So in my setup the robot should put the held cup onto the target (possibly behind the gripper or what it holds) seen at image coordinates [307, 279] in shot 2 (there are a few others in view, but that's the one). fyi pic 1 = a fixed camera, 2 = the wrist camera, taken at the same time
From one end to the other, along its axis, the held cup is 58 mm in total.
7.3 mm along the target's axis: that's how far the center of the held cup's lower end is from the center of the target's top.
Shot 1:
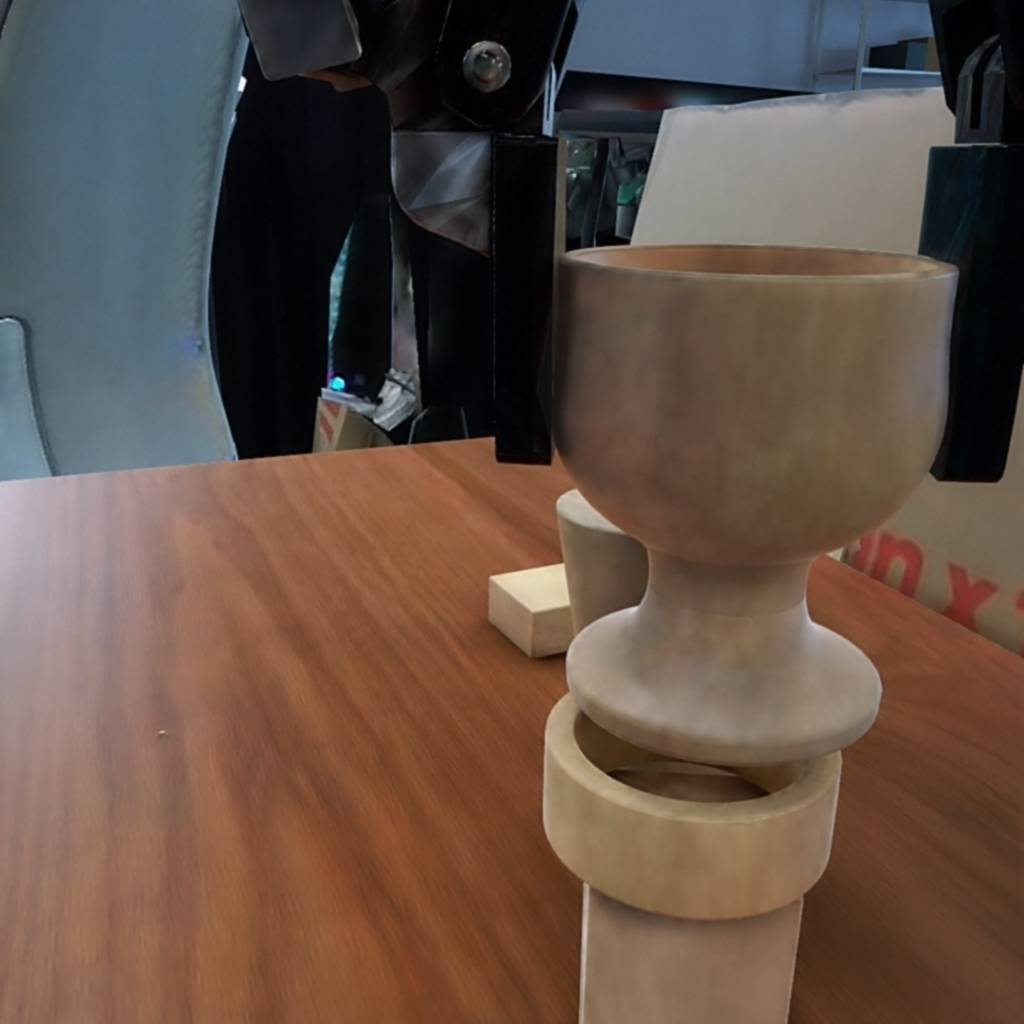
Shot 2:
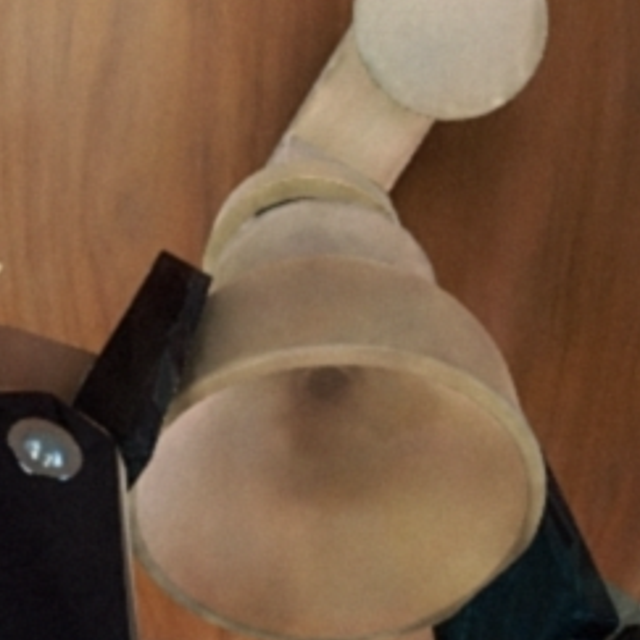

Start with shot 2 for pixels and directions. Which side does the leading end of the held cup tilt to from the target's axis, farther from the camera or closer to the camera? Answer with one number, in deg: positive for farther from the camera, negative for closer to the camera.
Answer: 0.6
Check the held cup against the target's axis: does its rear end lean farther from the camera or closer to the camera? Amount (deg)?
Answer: 0.6° closer
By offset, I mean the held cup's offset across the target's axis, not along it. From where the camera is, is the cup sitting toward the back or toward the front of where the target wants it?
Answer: back
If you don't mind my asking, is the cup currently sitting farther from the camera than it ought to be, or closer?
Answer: farther
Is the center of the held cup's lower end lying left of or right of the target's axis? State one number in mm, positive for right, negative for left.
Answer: 3
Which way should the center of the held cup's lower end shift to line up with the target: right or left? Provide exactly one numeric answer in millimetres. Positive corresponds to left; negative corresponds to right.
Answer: 3
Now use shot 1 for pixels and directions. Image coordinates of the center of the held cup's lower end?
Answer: [718, 688]
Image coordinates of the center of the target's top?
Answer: [690, 733]
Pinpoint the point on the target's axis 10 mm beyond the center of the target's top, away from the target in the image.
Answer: [695, 668]
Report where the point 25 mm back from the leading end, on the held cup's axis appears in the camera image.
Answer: [731, 515]
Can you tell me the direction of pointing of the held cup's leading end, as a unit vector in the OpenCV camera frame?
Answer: [-0.01, 0.95, 0.31]
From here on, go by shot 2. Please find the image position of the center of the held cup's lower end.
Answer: [322, 304]
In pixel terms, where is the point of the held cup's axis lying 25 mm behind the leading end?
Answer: [325, 375]
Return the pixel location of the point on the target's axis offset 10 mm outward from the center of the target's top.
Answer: [307, 302]
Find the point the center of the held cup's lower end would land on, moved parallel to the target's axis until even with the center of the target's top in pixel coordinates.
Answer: [321, 287]
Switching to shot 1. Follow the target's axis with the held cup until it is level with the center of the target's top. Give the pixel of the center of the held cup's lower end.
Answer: [714, 735]
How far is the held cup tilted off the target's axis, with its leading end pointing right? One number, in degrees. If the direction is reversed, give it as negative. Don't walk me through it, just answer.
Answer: 0.5
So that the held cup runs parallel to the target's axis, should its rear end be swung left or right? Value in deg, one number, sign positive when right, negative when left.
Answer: 0.5
